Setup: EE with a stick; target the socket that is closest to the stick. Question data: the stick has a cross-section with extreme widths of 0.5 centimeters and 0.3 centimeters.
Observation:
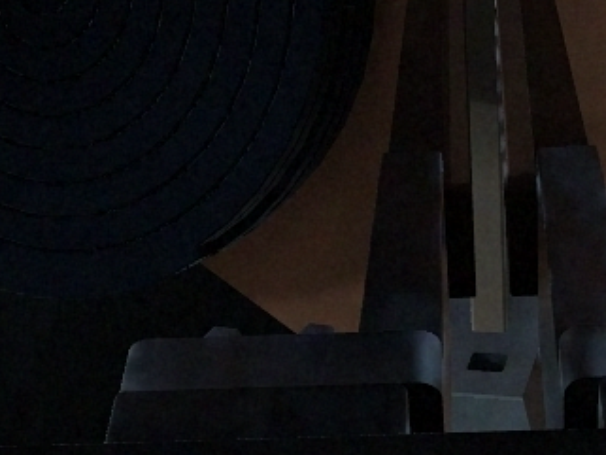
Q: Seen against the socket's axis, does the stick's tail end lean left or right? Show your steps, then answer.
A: Leading end at [490, 325]
50 mm back along its center line: [480, 13]
If it were straight, that would be at [416, 37]
The difference has a component of 68.0 px right
At about 7.79 px/mm, that's 68.0 / 7.79 = 8.7 mm
Its tail end leans asin(8.7 / 50) = 10° that way, so its leading end points left
Answer: Right

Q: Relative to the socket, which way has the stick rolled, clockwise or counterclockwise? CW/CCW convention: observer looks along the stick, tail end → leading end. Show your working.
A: Across its leading end, its midline runs from [472, 324] to [507, 326]
Matched to the socket, that would run from [473, 322] to [506, 328]
So it's rolled about 10° counterclockwise
Answer: Counterclockwise

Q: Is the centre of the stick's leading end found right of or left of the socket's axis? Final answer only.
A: Right

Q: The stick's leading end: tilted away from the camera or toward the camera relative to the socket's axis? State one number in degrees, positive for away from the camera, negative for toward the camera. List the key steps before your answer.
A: If it were straight, the stick would be seen about 48° from end-on
It's seen about 53° from end-on
Its tail end leans 53 - 48 = 5° away from the camera, so its leading end points toward the camera
Answer: -5

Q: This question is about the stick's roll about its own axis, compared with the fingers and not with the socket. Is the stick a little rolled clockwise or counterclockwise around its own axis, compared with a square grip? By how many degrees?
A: Clockwise, 8 deg
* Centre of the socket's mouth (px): [487, 362]
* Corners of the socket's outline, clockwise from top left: [472, 351], [509, 354], [502, 372], [466, 369]
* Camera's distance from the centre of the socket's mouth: 24.1 cm
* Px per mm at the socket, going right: 6.8
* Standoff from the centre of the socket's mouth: 9.0 mm
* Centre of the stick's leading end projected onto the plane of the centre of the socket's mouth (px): [501, 370]
